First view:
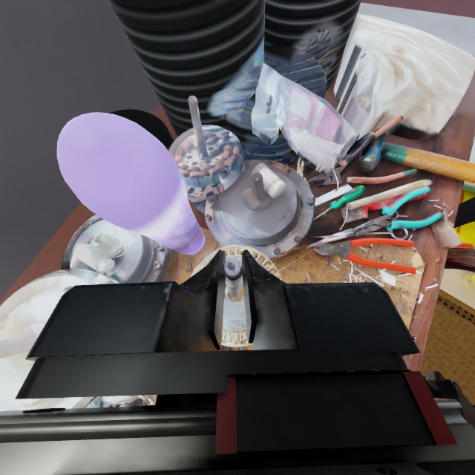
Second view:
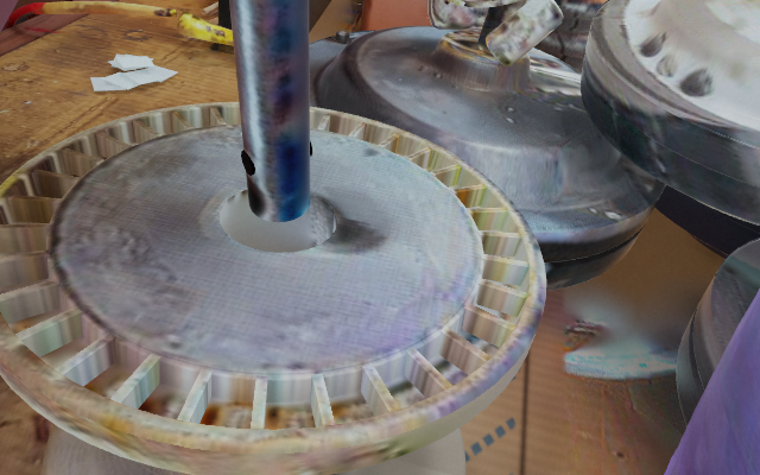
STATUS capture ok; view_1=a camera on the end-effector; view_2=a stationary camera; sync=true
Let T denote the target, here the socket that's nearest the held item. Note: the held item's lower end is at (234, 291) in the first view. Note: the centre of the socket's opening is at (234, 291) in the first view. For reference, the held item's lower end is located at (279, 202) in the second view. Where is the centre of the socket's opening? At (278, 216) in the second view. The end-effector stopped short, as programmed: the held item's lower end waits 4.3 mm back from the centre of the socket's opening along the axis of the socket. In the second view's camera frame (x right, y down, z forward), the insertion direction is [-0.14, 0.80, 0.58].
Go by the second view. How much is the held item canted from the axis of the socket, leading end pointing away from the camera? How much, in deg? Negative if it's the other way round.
8

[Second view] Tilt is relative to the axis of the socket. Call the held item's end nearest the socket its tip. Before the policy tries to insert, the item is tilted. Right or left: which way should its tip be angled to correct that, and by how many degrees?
Left, 5 degrees

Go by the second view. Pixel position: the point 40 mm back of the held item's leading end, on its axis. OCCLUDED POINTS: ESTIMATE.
(271, 41)

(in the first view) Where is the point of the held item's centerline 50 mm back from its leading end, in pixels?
(233, 284)

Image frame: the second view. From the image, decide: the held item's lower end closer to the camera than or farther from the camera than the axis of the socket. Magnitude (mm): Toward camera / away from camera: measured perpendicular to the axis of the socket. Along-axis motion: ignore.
0 mm

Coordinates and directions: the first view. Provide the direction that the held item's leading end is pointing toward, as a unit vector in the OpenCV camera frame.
[0.00, 0.42, 0.91]

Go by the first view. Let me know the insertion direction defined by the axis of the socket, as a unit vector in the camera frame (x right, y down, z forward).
[0.10, 0.30, 0.95]

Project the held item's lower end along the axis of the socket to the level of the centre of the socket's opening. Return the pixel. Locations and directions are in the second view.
(279, 217)

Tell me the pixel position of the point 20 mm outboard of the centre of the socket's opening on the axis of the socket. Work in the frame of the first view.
(232, 291)

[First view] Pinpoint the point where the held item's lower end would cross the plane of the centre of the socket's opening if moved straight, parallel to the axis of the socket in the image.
(234, 291)
